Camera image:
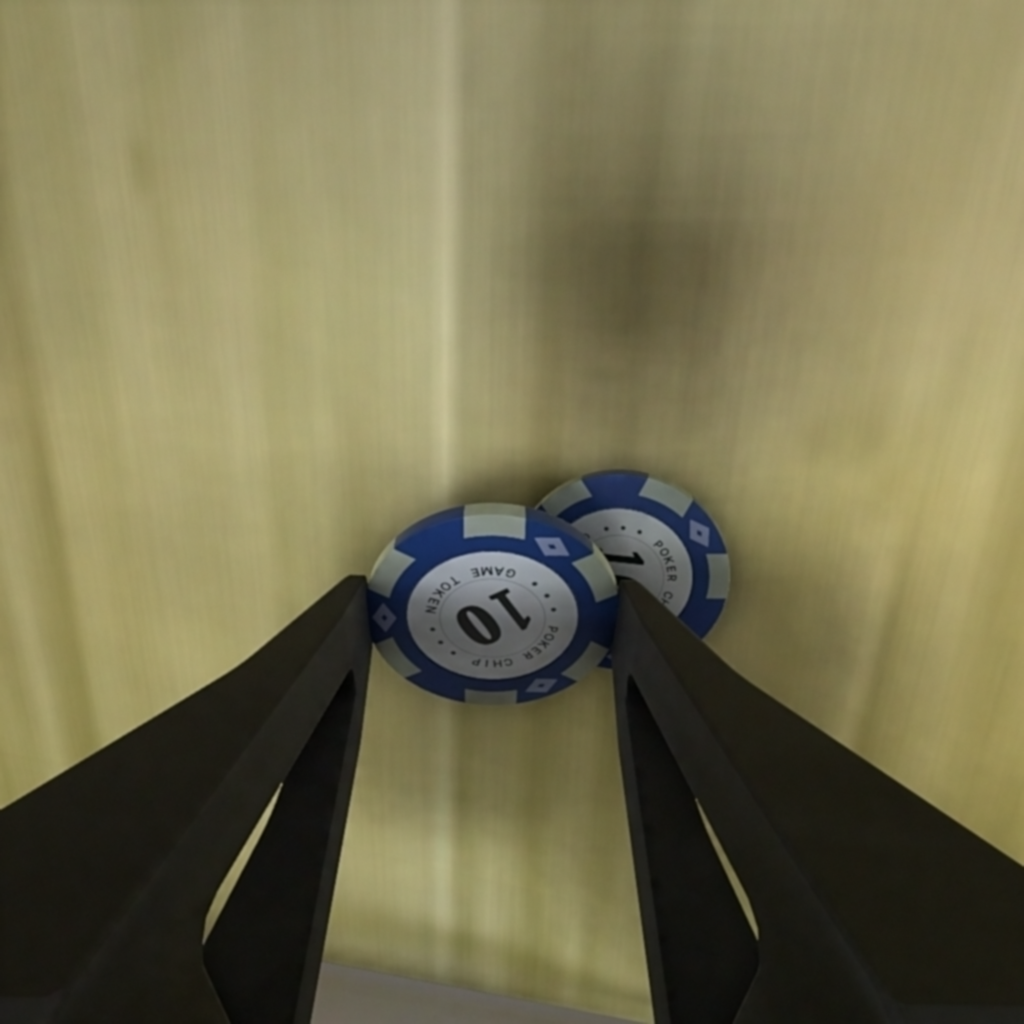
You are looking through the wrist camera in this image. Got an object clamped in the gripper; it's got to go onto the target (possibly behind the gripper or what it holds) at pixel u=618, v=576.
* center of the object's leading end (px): [492, 606]
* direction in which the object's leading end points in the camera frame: [0.00, -0.56, 0.83]
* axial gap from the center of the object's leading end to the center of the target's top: 22.5 mm
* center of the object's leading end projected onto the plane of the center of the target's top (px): [517, 553]
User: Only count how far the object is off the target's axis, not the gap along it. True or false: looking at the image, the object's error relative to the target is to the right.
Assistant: False
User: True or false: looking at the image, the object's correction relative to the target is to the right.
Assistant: True
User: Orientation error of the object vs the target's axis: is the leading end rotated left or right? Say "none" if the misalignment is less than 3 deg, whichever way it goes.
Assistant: left
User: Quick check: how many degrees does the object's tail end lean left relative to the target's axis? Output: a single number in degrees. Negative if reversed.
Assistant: -13
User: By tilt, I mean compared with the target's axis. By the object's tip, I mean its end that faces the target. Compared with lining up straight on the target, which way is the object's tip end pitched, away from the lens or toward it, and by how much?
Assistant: Toward the lens, 12°
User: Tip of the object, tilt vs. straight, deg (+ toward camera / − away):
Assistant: 12°
